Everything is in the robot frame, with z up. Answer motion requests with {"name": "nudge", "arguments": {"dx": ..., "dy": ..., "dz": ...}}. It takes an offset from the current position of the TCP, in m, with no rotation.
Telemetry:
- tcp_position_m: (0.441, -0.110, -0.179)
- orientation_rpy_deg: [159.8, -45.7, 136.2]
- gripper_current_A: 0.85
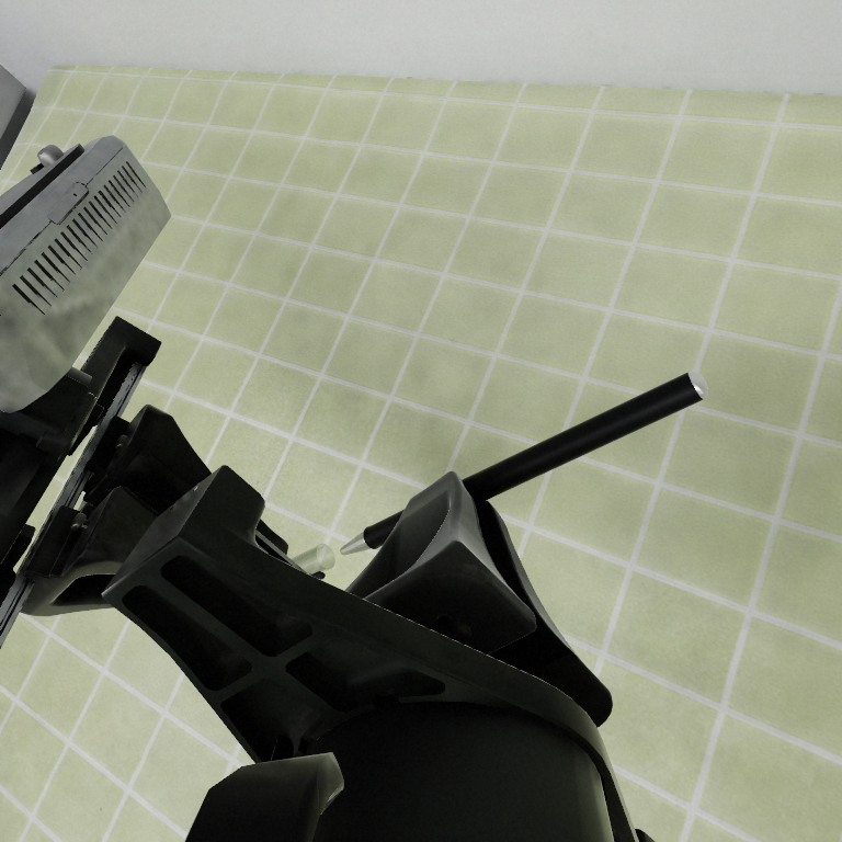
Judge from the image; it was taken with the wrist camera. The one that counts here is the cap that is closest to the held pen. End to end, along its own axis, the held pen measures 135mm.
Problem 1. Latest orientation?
[159.8, -45.7, 136.2]
